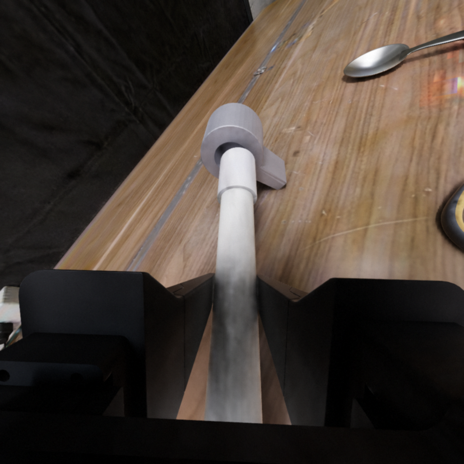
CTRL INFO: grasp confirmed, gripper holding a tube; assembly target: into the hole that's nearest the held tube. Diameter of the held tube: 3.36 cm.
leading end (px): (237, 163)
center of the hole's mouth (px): (231, 159)
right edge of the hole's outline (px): (248, 161)
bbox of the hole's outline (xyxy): [214, 142, 249, 173]
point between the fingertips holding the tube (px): (234, 282)
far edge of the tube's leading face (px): (235, 176)
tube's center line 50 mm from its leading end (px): (236, 205)
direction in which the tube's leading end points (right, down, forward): [0.03, -0.89, 0.45]
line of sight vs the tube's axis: 39.2°
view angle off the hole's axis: 37.3°
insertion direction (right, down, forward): [0.09, -0.88, 0.46]
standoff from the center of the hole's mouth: 6 mm
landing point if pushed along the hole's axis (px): (238, 159)

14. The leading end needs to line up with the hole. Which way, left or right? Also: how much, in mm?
left, 6 mm

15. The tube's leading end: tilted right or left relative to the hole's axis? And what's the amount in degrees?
left, 3.4°

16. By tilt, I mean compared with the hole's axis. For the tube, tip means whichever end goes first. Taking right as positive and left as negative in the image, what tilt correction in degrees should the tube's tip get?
3.4°

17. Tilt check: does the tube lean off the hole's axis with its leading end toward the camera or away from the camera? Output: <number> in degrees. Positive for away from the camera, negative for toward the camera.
-0.6
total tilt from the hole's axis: 3.4°
